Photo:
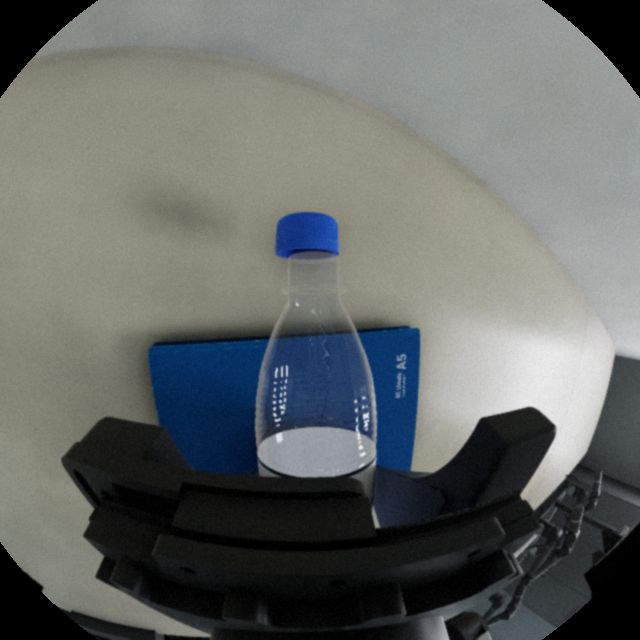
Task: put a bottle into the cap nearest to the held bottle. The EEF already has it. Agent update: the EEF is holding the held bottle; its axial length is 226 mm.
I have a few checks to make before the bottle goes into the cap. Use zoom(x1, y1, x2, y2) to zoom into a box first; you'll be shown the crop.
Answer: zoom(220, 190, 500, 470)
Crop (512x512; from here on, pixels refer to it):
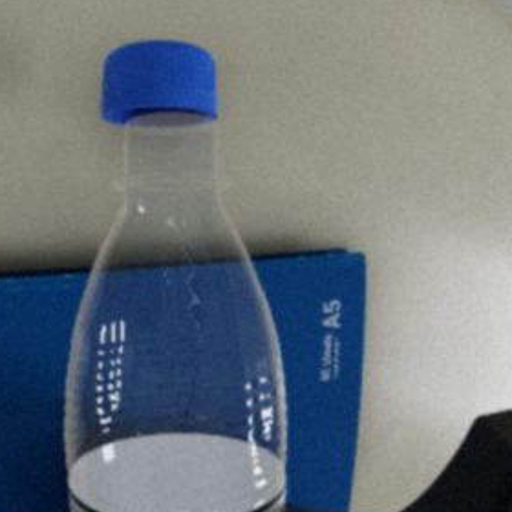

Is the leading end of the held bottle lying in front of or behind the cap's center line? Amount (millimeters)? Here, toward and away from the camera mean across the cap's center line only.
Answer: Unclear from this view: somewhere between 1.0 mm in front and 10.0 mm behind. I'd look again from closer, or from another side.

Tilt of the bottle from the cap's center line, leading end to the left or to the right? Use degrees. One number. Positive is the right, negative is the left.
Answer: -0.7

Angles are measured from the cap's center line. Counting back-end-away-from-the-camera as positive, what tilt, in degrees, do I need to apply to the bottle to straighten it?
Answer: 4.4 degrees

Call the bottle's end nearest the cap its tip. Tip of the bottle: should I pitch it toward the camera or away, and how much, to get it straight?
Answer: Toward, 4.4°
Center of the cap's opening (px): x=159, y=117
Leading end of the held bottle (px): x=170, y=124
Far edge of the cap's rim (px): x=160, y=126
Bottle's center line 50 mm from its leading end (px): x=173, y=307
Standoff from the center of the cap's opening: 1.5 mm
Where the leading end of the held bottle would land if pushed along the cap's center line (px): x=170, y=119
